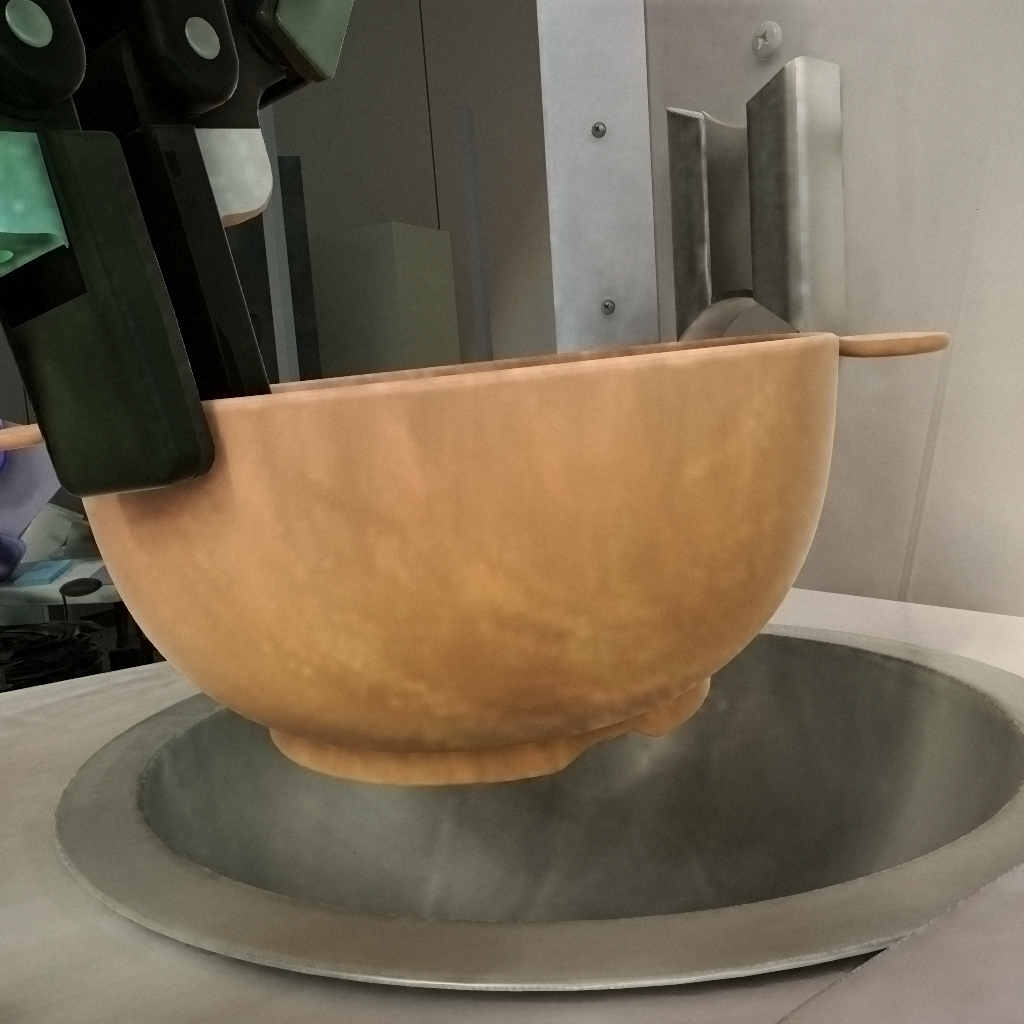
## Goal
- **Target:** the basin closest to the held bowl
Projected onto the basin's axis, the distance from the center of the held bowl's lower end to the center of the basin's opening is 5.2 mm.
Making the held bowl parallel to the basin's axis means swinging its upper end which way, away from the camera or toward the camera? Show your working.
If it were straight, the held bowl would be seen about 74° from end-on
It's seen about 71° from end-on
Its upper end leans 74 - 71 = 3° toward the camera, so its leading end points away from the camera
=> Away

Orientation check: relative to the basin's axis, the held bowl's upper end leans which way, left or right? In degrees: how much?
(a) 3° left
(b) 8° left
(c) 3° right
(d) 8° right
a
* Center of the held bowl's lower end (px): [491, 695]
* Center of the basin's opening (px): [572, 719]
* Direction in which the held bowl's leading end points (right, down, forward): [0.11, 0.98, 0.15]
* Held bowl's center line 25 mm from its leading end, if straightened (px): [482, 553]
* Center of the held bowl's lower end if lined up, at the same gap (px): [571, 690]
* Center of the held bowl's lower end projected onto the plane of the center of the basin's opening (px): [493, 724]
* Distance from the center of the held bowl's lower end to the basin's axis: 13.9 mm
